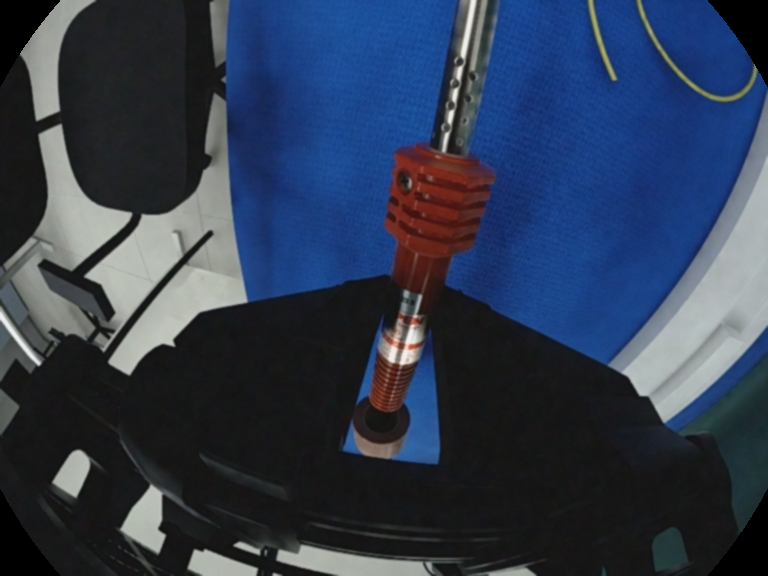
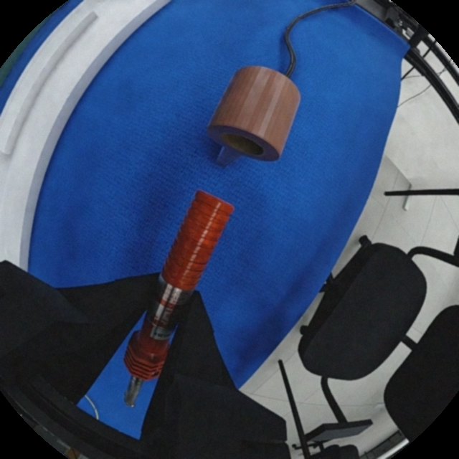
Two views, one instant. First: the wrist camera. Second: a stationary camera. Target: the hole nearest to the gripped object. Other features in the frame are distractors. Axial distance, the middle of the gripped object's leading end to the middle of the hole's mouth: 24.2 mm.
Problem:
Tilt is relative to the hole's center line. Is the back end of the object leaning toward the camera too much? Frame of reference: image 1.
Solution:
No
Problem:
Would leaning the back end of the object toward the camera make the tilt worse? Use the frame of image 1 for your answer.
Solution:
No
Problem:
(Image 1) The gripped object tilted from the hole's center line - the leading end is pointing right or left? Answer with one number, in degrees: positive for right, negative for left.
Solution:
-5
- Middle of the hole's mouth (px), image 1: [381, 417]
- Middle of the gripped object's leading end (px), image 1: [386, 397]
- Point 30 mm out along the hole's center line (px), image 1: [383, 391]
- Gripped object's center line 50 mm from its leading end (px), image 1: [405, 327]
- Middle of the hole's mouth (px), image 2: [242, 144]
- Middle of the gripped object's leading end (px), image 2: [216, 197]
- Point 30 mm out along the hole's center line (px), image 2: [215, 212]
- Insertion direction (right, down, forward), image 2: [0.36, -0.93, -0.11]
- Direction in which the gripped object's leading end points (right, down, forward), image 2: [0.44, -0.88, -0.15]
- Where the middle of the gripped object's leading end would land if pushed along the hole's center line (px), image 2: [238, 143]
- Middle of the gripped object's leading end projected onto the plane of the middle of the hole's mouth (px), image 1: [384, 417]
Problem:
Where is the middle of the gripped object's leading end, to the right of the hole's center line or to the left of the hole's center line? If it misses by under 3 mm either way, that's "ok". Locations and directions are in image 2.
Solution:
ok
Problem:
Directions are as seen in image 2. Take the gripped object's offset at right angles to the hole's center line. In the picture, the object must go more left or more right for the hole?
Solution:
More right
